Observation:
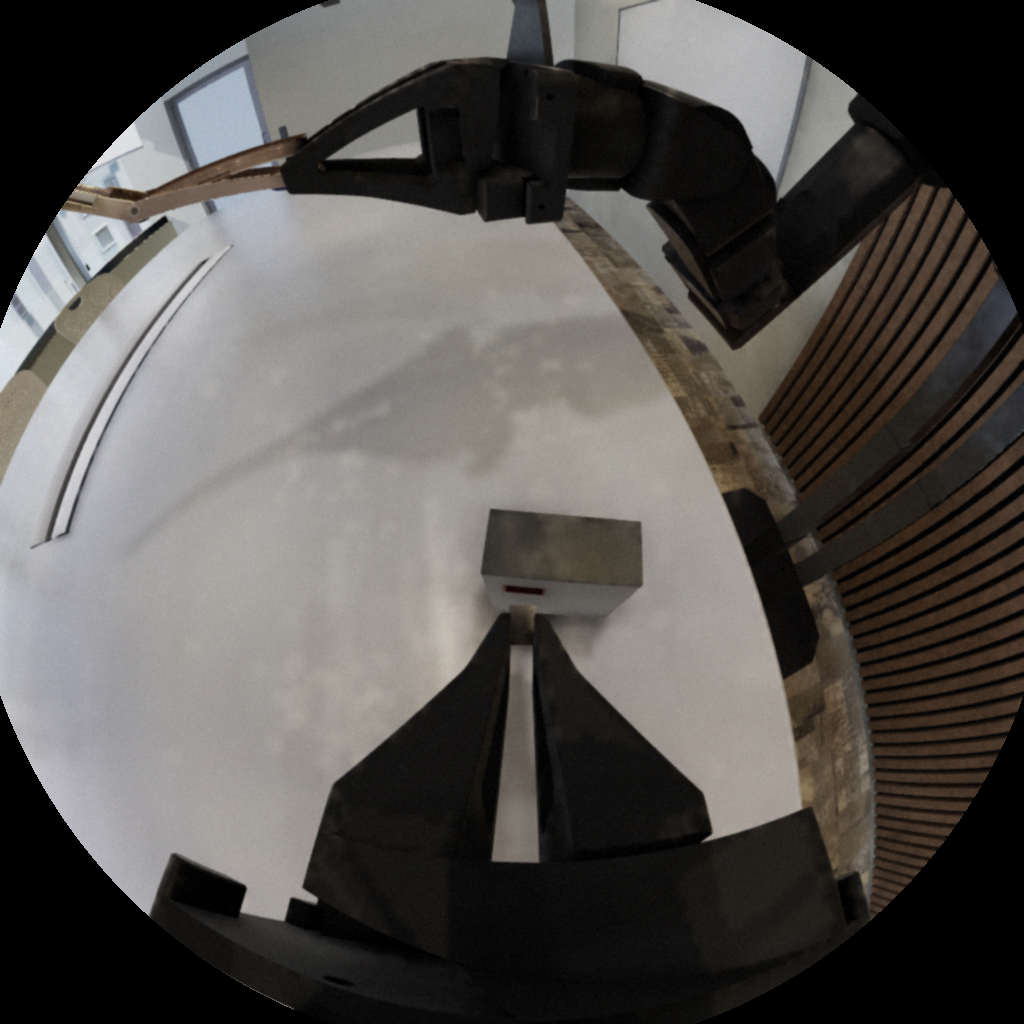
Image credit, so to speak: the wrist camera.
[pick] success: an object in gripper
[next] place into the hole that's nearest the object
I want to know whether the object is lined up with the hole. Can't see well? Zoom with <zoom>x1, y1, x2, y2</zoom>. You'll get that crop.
<zoom>480, 580, 580, 680</zoom>
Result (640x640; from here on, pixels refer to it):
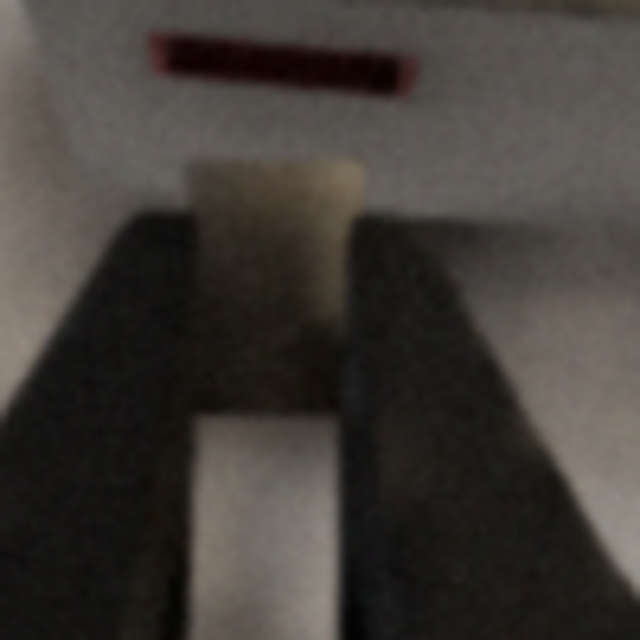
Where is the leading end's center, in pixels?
[273, 157]
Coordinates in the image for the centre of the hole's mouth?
[282, 66]
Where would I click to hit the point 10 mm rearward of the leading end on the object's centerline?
[269, 360]
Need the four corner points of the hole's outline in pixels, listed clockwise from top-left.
[161, 35], [405, 57], [396, 95], [168, 74]
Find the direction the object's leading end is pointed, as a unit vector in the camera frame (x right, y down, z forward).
[0.02, -0.98, 0.18]
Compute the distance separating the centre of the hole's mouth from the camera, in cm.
12.1 cm
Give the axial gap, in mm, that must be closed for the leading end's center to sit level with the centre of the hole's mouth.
5.3 mm
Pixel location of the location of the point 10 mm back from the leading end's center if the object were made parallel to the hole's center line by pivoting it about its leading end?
[252, 359]
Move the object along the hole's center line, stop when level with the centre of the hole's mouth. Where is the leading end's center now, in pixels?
[284, 53]
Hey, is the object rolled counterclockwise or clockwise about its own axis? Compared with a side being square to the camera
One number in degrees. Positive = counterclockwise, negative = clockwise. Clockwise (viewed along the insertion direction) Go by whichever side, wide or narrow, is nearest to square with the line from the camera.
0
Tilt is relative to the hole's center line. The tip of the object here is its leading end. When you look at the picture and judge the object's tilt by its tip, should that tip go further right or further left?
The tip should go further right.
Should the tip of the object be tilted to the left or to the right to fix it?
The tip should be tilted to the right.
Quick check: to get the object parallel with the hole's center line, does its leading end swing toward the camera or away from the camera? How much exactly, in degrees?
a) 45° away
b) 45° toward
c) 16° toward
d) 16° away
d
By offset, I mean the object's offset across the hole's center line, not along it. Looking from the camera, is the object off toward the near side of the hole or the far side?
Near side
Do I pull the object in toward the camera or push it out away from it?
Push it out away from the camera, 2.6 mm.
